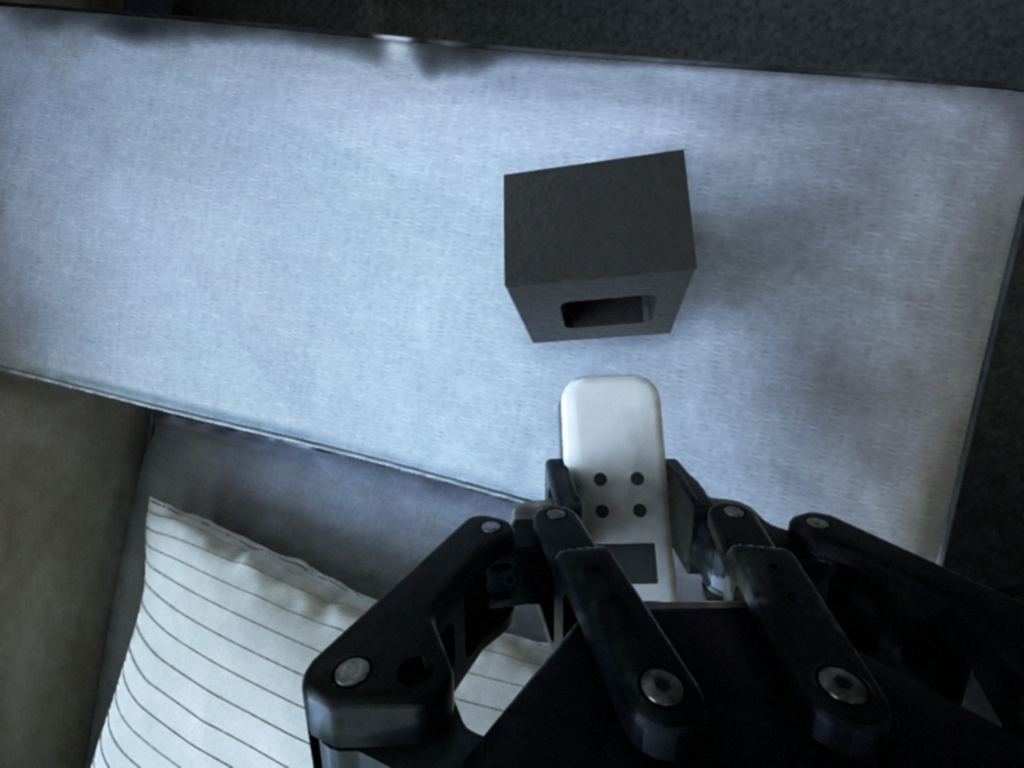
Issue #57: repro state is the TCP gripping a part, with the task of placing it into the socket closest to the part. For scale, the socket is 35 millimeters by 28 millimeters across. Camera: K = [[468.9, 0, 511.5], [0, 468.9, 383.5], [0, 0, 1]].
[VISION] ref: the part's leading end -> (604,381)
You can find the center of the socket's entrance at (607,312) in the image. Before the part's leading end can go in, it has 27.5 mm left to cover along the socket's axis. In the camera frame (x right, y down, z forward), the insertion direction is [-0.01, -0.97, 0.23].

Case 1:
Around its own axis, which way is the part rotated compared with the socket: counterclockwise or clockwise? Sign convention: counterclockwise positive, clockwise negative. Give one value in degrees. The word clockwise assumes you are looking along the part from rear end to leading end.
-10
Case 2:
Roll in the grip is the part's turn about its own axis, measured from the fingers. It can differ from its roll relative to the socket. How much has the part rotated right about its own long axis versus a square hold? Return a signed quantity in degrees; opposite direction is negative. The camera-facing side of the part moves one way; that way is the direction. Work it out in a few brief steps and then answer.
Across its leading end, its midline runs from (569,382) to (639,380)
Square in the fingers, that would run from (569,382) to (639,380)
So it's rolled about 0°
Answer: 0
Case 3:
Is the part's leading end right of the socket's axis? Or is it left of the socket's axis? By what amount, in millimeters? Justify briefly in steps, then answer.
Leading end at (604,381), socket at (607,312)
Gap along the axis ≈ 27.5 mm
Pushed straight in, it lands at (600,312)
Its miss has a component of 7.5 px left
Scale that way ≈ 2.65 px/mm
Offset = 7.5 / 2.65 = 2.8 mm
Answer: Left, 2.8 mm
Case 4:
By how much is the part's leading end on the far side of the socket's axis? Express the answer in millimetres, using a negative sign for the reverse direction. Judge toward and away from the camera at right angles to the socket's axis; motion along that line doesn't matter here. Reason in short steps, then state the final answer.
Leading end at (604,381), socket at (607,312)
Gap along the axis ≈ 27.5 mm
Pushed straight in, it lands at (600,312)
Its miss has a component of 1.5 px toward the camera
Scale that way ≈ 0.96 px/mm
Offset = 1.5 / 0.96 = 1.6 mm
Answer: -1.6
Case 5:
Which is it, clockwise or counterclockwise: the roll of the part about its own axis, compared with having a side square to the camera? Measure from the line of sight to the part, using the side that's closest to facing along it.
Clockwise
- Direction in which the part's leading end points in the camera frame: [-0.02, -0.98, 0.22]
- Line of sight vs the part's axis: 77°
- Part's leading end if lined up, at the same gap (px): (612,381)
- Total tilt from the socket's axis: 1°
